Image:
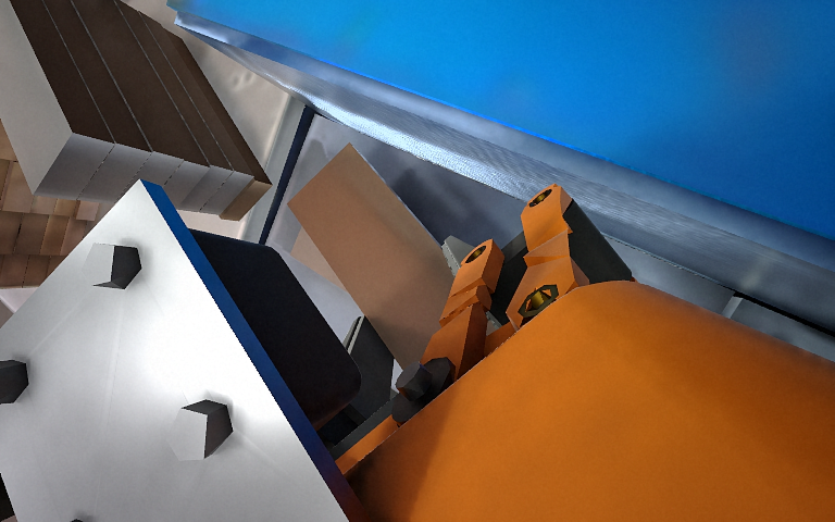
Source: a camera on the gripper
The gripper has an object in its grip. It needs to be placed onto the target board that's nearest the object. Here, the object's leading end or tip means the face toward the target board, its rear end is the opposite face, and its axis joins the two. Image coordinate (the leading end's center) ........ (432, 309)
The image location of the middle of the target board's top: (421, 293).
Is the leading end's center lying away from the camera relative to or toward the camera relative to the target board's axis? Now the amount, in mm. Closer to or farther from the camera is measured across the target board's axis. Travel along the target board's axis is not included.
toward, 10.2 mm

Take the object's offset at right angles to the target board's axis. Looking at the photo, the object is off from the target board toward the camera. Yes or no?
Yes

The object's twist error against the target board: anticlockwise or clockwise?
The twist error is clockwise.

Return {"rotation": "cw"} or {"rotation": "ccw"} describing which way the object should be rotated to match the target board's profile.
{"rotation": "ccw"}

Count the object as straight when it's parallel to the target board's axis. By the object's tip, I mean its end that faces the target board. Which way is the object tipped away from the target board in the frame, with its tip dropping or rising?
dropping

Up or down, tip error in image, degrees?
Down 9°

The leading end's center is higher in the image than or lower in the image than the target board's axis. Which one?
lower

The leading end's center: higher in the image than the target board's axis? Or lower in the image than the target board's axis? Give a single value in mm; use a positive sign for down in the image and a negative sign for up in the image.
9.3

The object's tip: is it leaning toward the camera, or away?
away

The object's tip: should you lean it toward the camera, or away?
toward

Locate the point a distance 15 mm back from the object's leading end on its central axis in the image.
(422, 307)

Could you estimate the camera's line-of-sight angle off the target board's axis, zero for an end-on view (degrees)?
22°

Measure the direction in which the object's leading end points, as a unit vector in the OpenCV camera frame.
[0.31, 0.17, 0.93]

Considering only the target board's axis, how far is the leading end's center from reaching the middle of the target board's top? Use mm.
18.7 mm

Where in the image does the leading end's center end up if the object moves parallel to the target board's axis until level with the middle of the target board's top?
(444, 304)

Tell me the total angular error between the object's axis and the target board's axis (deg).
11°

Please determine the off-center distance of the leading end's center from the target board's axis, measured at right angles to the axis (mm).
13.8 mm
